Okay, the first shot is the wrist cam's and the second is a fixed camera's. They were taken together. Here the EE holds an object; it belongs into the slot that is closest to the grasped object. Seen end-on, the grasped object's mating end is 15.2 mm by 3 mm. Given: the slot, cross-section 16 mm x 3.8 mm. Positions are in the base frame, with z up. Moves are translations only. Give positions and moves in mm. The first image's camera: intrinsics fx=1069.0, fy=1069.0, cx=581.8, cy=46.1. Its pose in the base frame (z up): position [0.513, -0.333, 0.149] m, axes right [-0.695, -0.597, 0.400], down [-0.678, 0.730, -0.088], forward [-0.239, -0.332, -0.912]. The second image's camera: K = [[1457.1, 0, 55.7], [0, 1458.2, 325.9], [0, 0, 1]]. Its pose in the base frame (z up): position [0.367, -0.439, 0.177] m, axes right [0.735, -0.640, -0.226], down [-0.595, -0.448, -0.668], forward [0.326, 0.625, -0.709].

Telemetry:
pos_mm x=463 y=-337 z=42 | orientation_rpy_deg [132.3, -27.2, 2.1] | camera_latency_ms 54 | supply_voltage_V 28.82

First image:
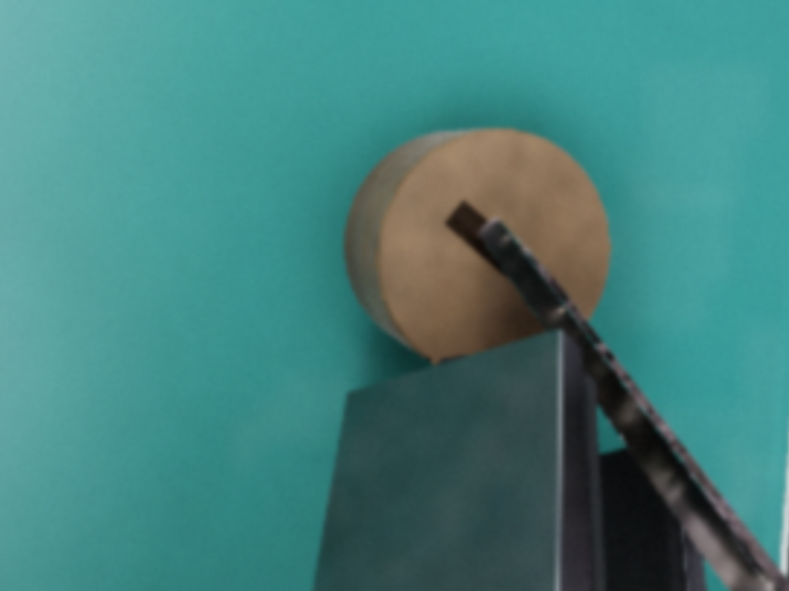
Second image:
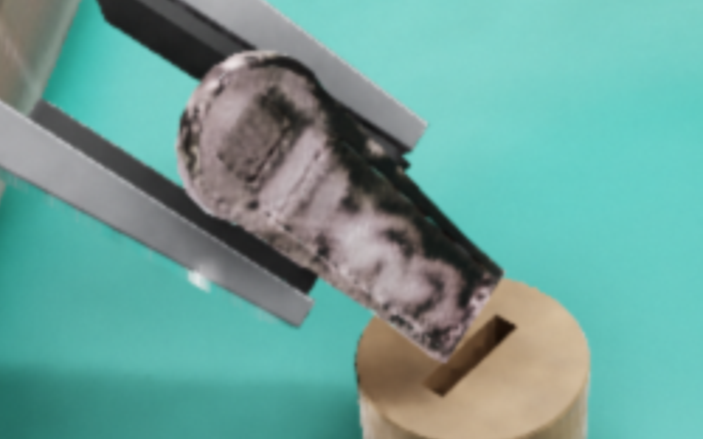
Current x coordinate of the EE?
463 mm

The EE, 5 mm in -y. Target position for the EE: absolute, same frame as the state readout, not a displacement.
x=463 y=-342 z=42
